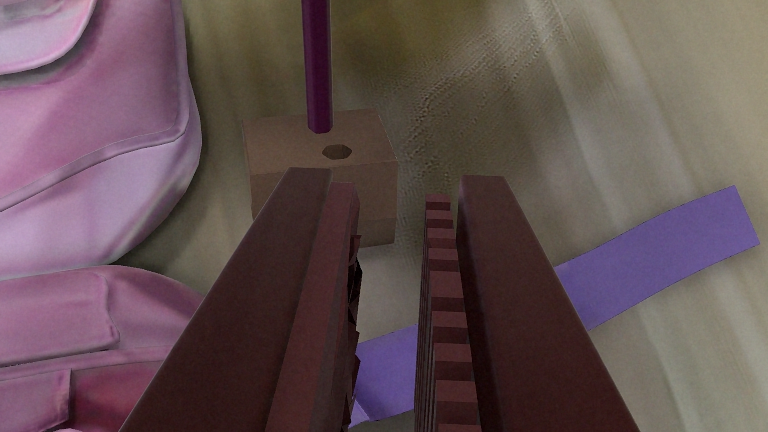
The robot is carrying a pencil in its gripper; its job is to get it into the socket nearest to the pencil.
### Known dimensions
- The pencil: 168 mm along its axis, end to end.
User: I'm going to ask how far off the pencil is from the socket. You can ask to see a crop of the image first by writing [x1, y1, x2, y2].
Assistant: [220, 30, 390, 200]
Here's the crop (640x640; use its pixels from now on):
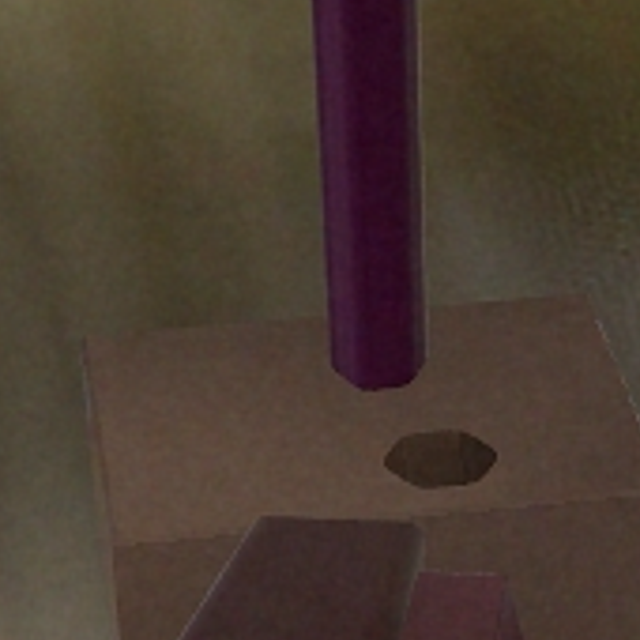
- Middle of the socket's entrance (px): (440, 458)
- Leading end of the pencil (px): (379, 364)
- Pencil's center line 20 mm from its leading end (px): (371, 168)
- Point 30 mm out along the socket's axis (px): (434, 151)
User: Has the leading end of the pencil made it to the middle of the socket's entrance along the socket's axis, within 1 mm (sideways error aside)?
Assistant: No
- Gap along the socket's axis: 14 mm
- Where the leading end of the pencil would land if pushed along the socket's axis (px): (383, 502)
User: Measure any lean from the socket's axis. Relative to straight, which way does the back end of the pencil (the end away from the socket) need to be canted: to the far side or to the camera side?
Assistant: Far side
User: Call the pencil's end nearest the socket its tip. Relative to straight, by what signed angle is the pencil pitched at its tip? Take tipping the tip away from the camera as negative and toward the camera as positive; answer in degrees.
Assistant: -9°
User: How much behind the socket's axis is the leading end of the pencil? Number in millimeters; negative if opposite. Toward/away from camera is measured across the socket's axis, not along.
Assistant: -7
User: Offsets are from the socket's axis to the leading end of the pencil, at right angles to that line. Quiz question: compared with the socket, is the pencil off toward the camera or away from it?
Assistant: Toward it
